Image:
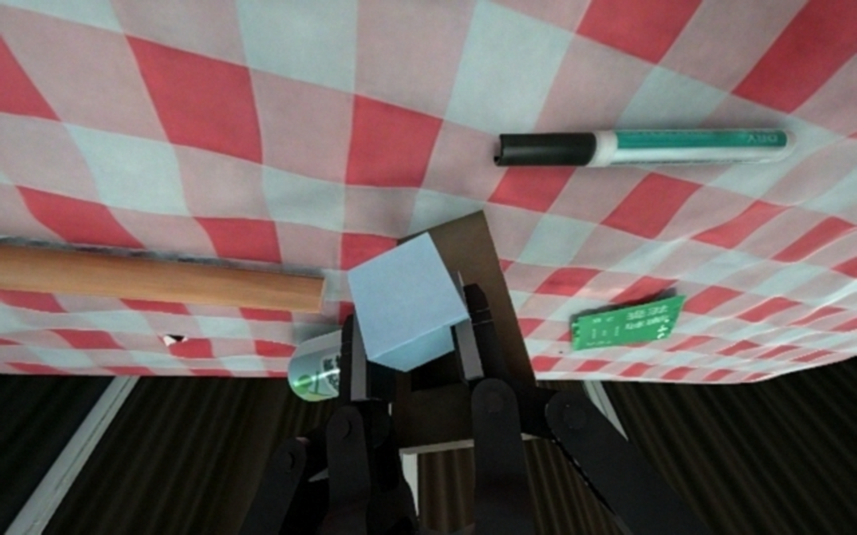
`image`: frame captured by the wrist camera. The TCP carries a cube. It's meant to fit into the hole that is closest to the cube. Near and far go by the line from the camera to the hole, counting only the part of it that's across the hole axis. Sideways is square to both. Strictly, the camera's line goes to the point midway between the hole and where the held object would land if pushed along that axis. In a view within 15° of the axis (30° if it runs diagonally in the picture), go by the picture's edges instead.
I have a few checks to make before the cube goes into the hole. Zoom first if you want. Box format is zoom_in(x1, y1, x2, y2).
zoom_in(330, 220, 530, 420)
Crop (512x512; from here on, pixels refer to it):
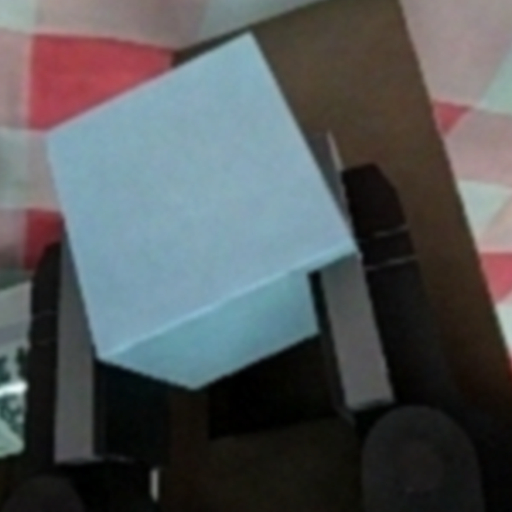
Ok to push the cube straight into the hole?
Not yet. Tilt the cube's rear end 14° further from the camera, pivoting on its leading end. Twist it 14° clockwise, as seen from its rear end. Move the cube 2 mm to the right and 10 mm nearer to the camera. Then guide it straight in.
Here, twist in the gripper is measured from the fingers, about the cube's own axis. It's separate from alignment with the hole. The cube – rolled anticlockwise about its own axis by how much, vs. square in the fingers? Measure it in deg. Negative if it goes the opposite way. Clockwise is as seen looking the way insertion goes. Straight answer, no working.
13
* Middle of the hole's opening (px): (305, 304)
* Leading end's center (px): (249, 253)
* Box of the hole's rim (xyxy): [205, 184, 439, 442]
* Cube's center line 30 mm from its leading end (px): (193, 193)
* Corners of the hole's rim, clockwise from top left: (205, 235), (390, 184), (439, 397), (207, 442)
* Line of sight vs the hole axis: 31°
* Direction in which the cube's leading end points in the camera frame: [0.26, 0.44, 0.86]
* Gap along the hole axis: 8 mm
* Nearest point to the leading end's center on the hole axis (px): (288, 284)
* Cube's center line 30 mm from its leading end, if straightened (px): (172, 159)
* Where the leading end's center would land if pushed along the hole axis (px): (267, 273)
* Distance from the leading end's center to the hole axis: 10 mm
